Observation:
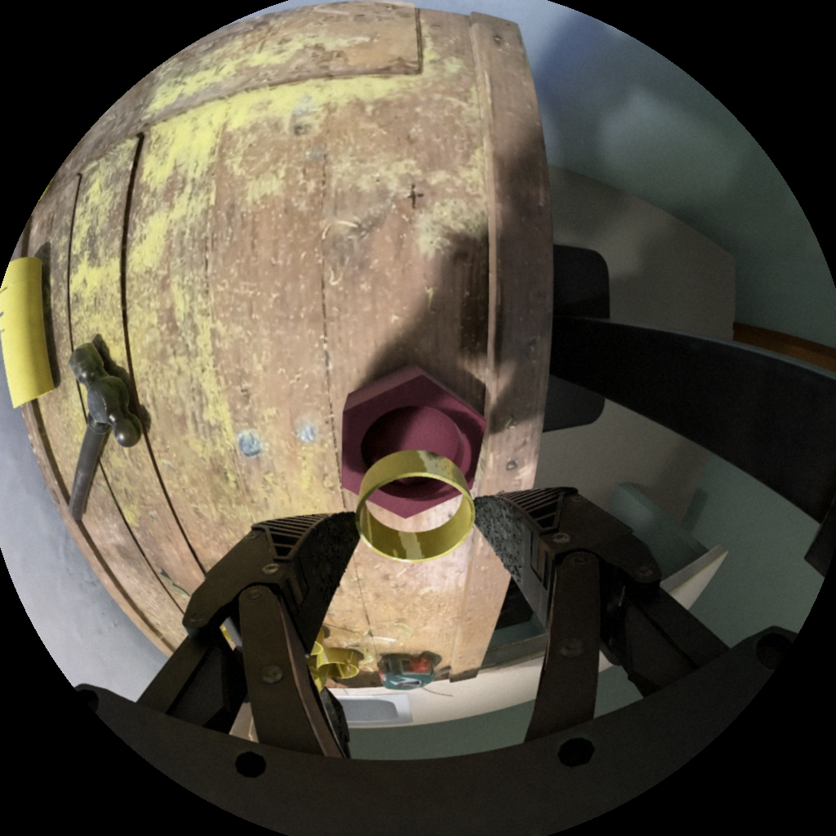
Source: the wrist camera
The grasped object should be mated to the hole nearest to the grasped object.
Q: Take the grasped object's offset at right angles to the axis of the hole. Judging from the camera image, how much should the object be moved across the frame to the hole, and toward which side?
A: 4.6 mm toward the right
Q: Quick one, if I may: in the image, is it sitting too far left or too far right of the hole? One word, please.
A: left
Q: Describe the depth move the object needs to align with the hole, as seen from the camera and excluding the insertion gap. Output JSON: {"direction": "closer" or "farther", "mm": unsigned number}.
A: {"direction": "closer", "mm": 9.0}
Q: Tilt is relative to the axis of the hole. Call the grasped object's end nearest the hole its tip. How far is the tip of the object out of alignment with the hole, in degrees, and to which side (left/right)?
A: 4.9 degrees, right
